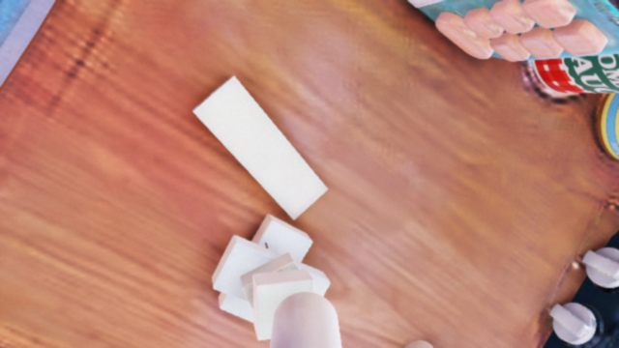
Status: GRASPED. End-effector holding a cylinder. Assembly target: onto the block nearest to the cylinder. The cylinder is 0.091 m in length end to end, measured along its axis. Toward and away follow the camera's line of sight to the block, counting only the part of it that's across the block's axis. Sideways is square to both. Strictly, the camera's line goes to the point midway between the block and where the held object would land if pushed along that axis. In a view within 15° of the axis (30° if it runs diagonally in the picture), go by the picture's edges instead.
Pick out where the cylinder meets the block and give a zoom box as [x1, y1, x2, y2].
[220, 208, 360, 348]
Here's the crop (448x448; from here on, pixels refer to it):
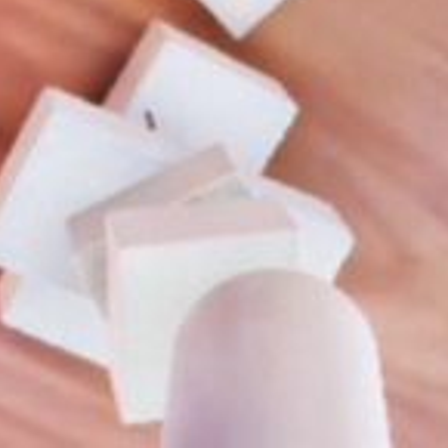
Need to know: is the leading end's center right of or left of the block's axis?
right
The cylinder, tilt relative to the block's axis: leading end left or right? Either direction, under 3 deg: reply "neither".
right
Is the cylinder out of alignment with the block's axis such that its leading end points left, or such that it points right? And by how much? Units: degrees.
14 deg right
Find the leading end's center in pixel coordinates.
[274, 360]
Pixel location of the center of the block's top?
[212, 327]
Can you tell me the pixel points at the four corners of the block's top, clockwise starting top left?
[117, 248], [303, 228], [302, 401], [121, 426]
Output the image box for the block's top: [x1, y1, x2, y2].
[117, 228, 303, 426]
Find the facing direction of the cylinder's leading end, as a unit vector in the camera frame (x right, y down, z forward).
[0.00, -0.21, 0.98]
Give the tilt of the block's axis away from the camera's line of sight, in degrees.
30
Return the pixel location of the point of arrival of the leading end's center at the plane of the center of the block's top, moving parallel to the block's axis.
[251, 311]
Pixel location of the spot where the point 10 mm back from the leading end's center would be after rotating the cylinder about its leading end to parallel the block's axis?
[292, 396]
